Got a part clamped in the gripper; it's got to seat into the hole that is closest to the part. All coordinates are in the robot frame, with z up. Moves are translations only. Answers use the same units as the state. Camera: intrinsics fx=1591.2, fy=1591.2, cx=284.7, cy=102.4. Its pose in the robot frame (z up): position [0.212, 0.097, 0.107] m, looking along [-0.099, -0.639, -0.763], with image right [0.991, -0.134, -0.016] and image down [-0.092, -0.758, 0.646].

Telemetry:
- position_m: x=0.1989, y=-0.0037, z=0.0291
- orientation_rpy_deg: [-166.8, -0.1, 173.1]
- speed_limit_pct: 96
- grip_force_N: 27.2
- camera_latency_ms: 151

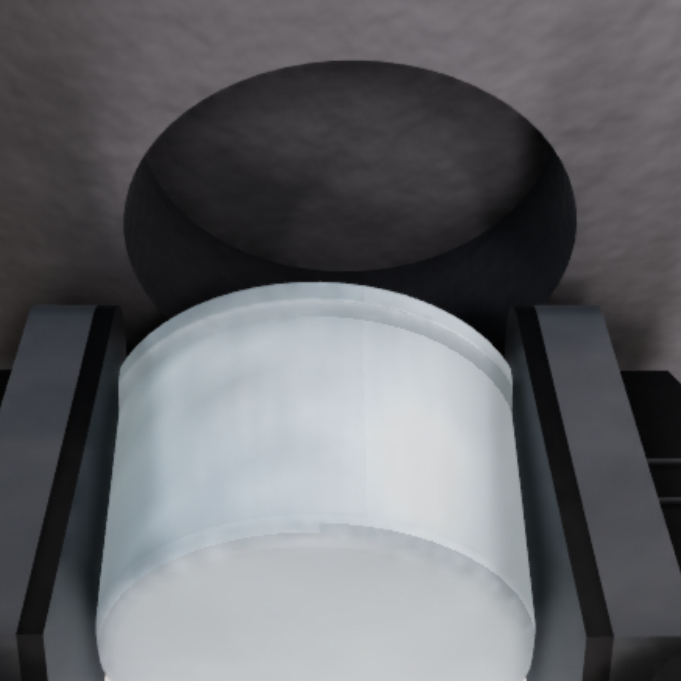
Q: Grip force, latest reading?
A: 27.2 N

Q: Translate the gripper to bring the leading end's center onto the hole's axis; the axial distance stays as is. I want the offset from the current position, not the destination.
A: x=0.0047, y=0.0165, z=0.0000

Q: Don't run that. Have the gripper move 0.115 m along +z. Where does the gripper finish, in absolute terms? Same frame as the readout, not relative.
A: x=0.1989, y=-0.0037, z=0.1441
